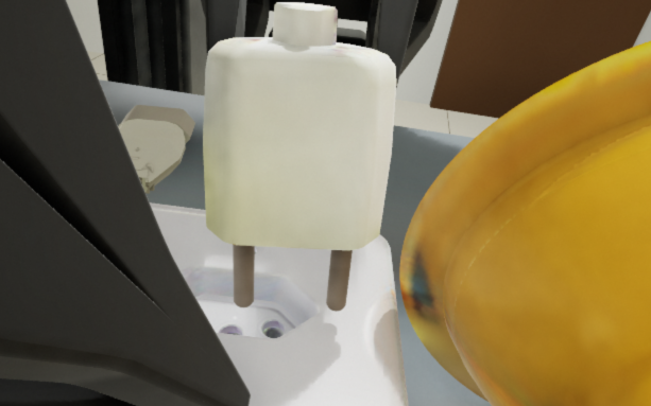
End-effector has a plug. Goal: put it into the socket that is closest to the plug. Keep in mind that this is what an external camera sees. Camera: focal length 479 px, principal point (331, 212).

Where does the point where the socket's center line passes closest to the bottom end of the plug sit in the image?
(235, 285)

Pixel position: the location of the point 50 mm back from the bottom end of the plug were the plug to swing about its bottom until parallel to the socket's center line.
(318, 84)

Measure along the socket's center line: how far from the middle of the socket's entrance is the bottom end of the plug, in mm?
4.2 mm

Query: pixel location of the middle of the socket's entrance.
(234, 299)

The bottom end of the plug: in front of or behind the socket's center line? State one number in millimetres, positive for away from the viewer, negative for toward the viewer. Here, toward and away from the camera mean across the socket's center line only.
-5.3

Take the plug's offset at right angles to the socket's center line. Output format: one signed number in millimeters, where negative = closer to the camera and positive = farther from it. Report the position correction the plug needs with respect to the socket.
5.3

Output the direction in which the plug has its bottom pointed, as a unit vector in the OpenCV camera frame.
[-0.08, 0.89, 0.46]

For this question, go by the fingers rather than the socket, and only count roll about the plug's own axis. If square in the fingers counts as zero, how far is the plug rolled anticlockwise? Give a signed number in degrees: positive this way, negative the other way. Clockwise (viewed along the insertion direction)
3

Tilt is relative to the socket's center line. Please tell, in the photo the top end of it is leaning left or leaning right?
left

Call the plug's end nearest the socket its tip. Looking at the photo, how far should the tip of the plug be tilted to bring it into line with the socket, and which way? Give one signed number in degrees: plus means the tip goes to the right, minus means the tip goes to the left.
-3°

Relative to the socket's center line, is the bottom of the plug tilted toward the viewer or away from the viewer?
toward

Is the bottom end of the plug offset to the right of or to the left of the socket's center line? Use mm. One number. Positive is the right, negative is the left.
12.2

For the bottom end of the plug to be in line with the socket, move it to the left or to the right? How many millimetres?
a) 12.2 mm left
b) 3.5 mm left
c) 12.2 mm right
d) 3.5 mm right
a

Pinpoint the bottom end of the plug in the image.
(289, 306)

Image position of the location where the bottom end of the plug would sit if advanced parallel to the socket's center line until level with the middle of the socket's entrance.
(288, 319)

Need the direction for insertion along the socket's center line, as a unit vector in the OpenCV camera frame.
[-0.14, 0.81, 0.57]
